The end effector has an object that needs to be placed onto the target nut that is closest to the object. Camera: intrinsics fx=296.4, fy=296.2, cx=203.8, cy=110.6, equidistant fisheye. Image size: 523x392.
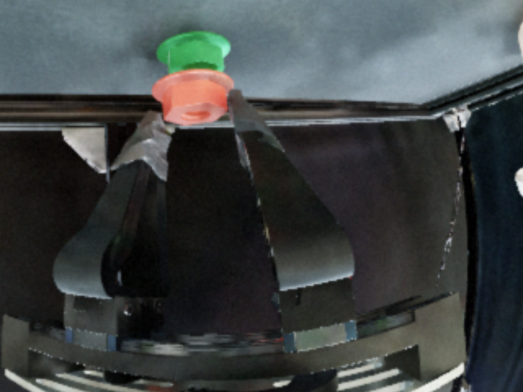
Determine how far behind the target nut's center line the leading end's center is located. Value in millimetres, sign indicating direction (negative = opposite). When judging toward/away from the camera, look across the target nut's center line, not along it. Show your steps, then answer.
Leading end at (192, 87), target nut at (196, 74)
Gap along the axis ≈ 8.3 mm
Pushed straight on, it lands at (190, 69)
Its miss has a component of 5.6 px toward the viewer
Scale that way ≈ 0.86 px/mm
Offset = 5.6 / 0.86 = 6.5 mm
Answer: -6.5
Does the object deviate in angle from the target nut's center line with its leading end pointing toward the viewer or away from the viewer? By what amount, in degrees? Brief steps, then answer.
If it were straight, the object would be seen about 70° from end-on
It's seen about 66° from end-on
Its rear end leans 70 - 66 = 4° toward the viewer, so its leading end points away from the viewer
Answer: Away, 4°
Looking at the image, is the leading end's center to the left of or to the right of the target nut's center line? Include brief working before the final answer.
Leading end at (192, 87), target nut at (196, 74)
Gap along the axis ≈ 8.3 mm
Pushed straight on, it lands at (190, 69)
Its miss has a component of 4.7 px to the left
Scale that way ≈ 2.26 px/mm
Offset = 4.7 / 2.26 = 2.1 mm
Answer: Left
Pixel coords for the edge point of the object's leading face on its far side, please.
(194, 101)
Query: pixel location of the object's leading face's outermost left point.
(152, 91)
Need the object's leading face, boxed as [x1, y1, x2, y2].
[152, 67, 232, 102]
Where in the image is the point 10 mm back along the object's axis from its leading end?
(194, 109)
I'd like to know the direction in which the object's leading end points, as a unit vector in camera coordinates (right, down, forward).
[-0.11, -0.94, 0.33]
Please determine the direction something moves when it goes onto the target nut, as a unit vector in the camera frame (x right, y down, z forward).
[-0.11, -0.96, 0.26]
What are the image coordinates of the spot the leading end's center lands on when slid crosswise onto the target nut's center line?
(197, 91)
